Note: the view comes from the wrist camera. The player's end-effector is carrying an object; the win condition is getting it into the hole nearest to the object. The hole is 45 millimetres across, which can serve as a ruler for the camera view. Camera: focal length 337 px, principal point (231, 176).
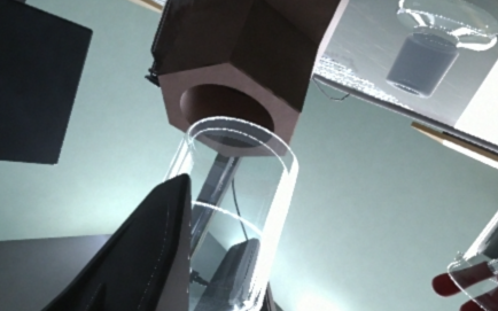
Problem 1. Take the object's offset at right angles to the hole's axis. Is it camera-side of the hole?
Yes.

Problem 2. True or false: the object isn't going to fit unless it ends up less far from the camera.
False
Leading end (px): (242, 151)
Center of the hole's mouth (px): (226, 119)
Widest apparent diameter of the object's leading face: 114 px
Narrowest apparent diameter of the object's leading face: 57 px
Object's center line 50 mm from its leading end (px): (194, 280)
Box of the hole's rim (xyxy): [180, 84, 274, 147]
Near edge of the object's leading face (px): (255, 121)
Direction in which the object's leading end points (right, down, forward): [0.31, -0.85, 0.42]
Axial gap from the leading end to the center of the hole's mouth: 23.9 mm
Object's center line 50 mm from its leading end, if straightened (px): (197, 281)
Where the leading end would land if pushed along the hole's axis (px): (258, 103)
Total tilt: 1°
